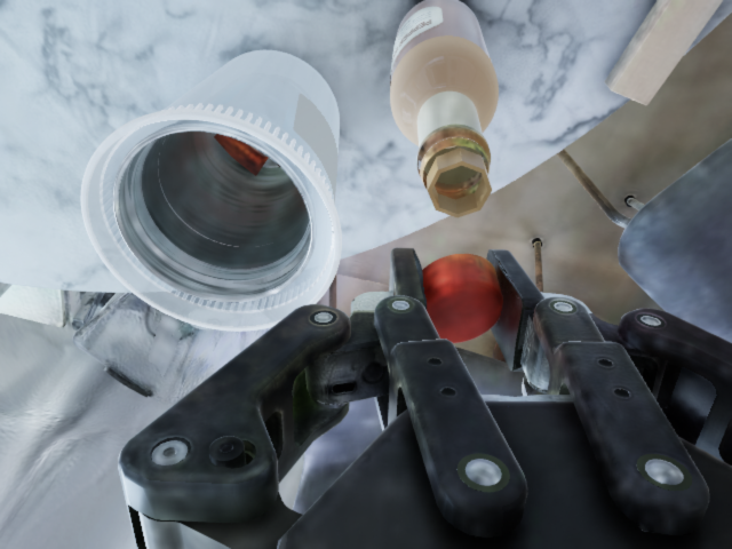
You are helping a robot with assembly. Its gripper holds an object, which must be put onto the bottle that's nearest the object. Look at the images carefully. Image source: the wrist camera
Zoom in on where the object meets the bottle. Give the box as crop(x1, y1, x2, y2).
crop(320, 100, 580, 360)
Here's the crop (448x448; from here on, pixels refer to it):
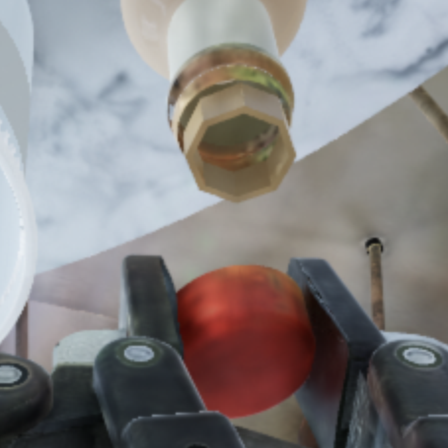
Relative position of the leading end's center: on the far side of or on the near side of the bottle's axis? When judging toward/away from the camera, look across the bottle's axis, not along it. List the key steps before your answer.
Leading end at [231, 319], bottle at [240, 156]
Gap along the axis ≈ 31.2 mm
Pushed straight on, it lands at [220, 221]
Its miss has a component of 61.4 px to the far side
Scale that way ≈ 4.31 px/mm
Offset = 61.4 / 4.31 = 14.2 mm
Answer: Far side
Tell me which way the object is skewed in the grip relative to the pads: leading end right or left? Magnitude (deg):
2° left
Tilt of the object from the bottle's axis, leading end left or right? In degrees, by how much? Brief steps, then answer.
Leading end at [231, 319]
10 mm back along its center line: [241, 357]
If it were straight, that would be at [235, 357]
The difference has a component of 6.2 px right
At about 6.05 px/mm, that's 6.2 / 6.05 = 1.0 mm
Its tail end leans asin(1.0 / 10) = 6° that way, so its leading end points left
Answer: 6° left
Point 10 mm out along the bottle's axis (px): [245, 183]
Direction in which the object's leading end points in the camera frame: [-0.05, -0.62, 0.78]
